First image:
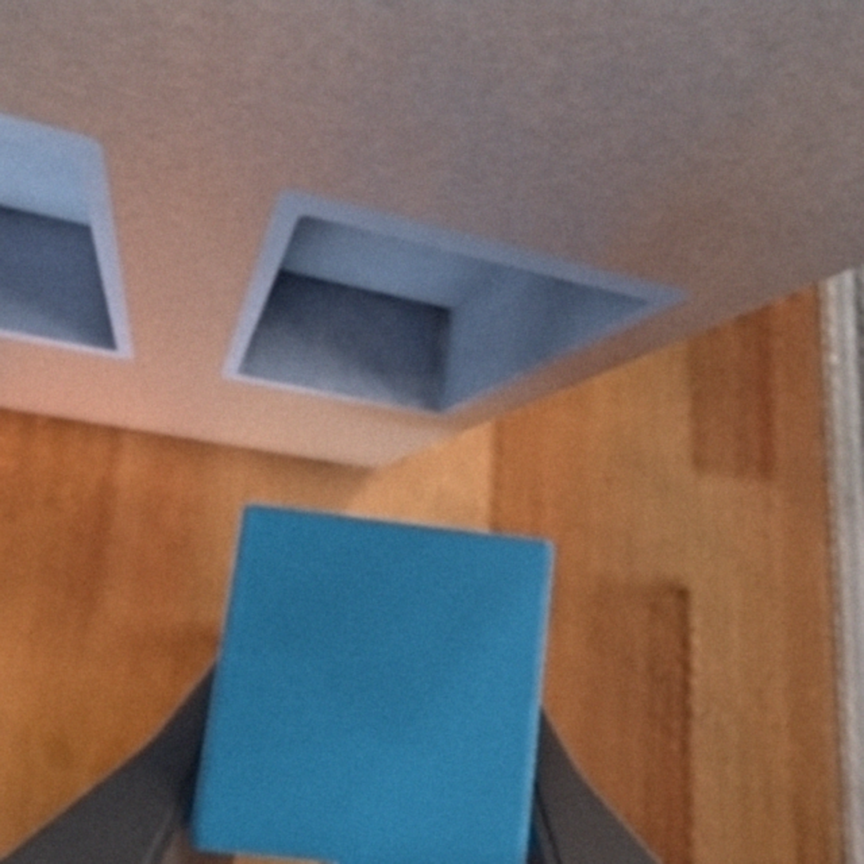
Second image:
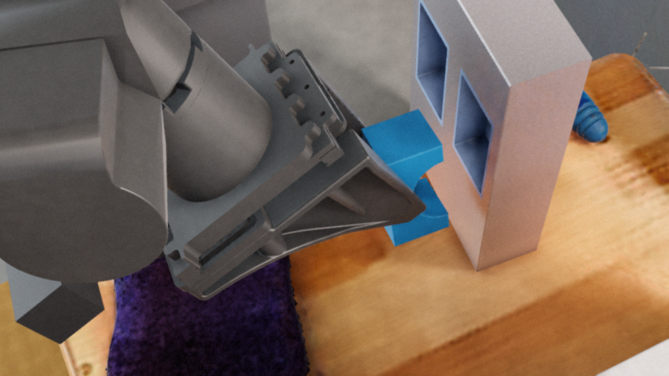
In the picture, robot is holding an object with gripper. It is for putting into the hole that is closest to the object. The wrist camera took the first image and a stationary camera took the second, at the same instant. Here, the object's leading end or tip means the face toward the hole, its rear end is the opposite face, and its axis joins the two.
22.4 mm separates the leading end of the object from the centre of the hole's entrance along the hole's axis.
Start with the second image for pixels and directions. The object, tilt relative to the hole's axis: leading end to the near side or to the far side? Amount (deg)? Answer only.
1° to the near side

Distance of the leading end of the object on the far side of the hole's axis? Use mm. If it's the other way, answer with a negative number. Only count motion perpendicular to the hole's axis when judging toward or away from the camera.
5.3

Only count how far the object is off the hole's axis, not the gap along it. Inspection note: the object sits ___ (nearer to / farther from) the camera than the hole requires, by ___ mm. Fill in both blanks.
Farther from, 5.3 mm

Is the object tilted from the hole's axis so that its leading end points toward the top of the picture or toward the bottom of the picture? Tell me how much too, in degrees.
1° up

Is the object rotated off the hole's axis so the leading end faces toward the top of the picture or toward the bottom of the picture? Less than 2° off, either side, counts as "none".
none

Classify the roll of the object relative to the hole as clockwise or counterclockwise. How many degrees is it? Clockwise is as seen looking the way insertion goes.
14° counterclockwise

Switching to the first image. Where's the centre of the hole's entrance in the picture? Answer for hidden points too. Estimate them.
[393, 346]

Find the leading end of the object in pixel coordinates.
[392, 535]

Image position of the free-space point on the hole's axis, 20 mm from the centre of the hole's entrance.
[372, 507]

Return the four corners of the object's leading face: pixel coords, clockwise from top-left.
[241, 502], [556, 541], [477, 554], [297, 532]

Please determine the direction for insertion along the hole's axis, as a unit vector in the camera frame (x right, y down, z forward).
[0.12, -0.97, 0.19]

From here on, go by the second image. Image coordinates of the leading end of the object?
[434, 168]

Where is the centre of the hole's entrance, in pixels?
[471, 136]

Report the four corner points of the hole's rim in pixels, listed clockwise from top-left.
[461, 74], [491, 126], [480, 194], [454, 145]

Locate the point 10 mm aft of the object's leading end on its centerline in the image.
[416, 175]

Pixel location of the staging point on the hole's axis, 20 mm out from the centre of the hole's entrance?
[435, 149]

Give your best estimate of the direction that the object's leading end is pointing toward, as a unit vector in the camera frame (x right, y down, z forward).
[0.93, -0.33, 0.14]

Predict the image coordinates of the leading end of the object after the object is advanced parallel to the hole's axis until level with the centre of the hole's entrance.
[474, 154]

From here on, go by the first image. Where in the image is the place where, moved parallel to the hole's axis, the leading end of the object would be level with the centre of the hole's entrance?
[413, 371]

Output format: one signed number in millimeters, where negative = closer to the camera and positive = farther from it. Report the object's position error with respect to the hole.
10.3
